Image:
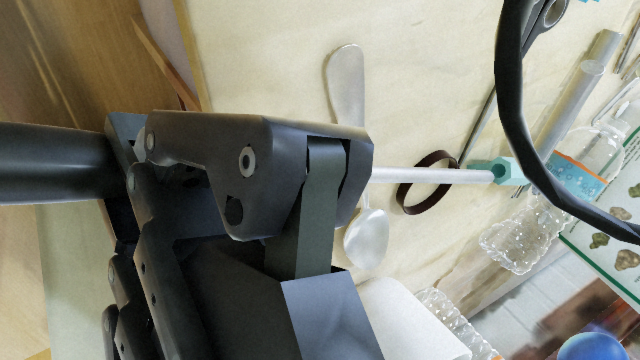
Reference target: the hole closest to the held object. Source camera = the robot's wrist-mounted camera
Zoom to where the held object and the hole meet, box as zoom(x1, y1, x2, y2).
zoom(440, 130, 540, 230)
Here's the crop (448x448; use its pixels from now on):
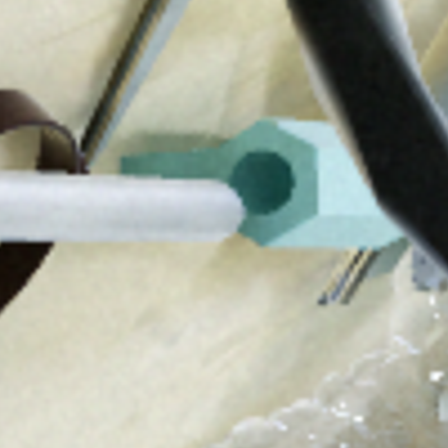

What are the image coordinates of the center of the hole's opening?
(261, 182)

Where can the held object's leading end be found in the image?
(220, 211)

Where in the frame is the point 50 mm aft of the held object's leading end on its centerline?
(59, 207)

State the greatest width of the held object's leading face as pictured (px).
55 px

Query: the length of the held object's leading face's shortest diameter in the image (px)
52 px

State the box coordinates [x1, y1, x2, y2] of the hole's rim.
[229, 149, 294, 215]

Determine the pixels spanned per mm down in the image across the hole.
5.5

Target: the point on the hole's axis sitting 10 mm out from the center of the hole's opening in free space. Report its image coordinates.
(234, 181)

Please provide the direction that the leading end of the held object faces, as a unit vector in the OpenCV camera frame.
[0.78, 0.01, 0.63]

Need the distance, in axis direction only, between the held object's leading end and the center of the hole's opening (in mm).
14.7 mm

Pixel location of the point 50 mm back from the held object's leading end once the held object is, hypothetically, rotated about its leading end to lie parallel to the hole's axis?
(63, 207)

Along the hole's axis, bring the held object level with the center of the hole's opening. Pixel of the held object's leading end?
(260, 212)

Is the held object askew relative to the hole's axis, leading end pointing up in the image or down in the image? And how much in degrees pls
0°

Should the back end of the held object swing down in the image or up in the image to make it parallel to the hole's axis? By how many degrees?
0°
